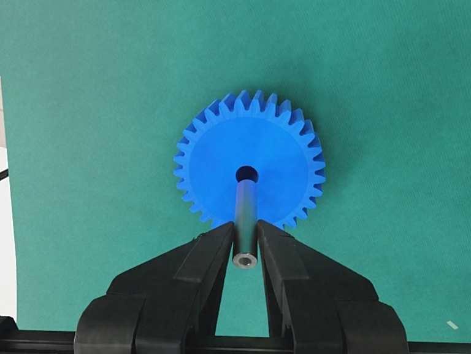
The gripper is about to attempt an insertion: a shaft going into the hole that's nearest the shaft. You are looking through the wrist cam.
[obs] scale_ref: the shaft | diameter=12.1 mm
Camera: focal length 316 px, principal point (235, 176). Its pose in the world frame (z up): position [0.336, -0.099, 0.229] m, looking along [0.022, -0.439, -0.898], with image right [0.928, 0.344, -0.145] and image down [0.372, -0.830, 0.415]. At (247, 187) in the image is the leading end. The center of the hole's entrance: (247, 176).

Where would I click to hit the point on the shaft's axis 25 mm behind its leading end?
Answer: (246, 217)
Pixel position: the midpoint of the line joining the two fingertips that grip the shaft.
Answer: (245, 230)
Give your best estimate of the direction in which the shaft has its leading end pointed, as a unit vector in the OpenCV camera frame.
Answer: [0.05, -0.62, 0.78]
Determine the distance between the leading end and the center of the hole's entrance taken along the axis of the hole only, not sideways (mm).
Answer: 14.3
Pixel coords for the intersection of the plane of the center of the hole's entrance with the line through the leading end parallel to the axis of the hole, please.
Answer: (249, 177)
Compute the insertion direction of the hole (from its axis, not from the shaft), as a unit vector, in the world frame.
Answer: [0.00, 0.00, -1.00]
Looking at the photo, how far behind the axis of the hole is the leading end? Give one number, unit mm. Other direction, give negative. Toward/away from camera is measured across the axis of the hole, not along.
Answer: 0.0
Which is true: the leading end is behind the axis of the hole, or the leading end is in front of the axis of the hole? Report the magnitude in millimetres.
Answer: 0.0 mm
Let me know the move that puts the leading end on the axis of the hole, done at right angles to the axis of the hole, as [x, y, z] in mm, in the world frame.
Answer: [-1.7, -0.2, 0.0]
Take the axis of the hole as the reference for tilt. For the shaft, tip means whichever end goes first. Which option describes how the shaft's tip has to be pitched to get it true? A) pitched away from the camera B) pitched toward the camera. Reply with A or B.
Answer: A
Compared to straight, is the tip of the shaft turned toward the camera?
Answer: Yes
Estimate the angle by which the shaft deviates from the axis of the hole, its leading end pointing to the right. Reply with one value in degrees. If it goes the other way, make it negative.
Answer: -8.1
